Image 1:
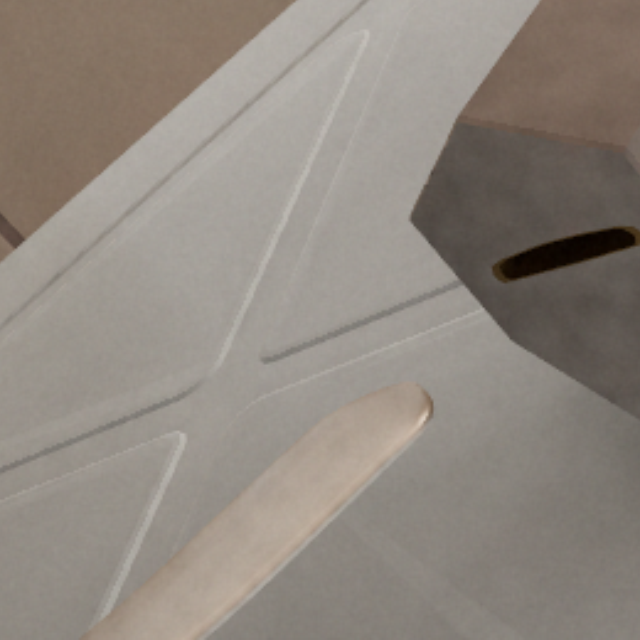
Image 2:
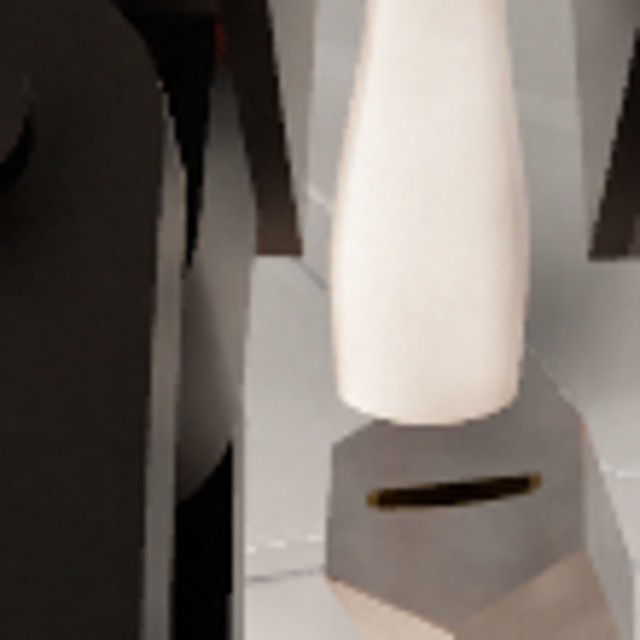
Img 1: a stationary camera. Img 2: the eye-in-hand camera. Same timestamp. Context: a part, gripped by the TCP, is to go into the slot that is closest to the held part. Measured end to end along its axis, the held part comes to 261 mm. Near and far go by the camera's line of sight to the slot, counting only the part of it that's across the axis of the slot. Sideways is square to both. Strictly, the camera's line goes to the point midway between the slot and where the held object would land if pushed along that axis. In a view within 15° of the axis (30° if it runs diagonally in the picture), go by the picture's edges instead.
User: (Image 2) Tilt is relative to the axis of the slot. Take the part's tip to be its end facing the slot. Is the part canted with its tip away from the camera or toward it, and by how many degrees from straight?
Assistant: Tip away from the camera, 14°
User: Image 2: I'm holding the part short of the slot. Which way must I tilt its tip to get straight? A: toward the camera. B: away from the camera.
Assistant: A
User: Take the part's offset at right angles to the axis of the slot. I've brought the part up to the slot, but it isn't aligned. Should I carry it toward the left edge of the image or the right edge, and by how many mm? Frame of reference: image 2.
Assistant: The left edge, 1 mm
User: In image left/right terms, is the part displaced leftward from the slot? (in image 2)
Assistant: No
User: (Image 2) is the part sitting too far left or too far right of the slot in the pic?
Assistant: too far right
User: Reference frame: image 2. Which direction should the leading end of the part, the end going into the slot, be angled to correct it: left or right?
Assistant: right
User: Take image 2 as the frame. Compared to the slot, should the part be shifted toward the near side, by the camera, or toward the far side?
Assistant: Toward the far side, 5 mm.
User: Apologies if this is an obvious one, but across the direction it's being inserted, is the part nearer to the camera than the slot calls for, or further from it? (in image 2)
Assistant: nearer
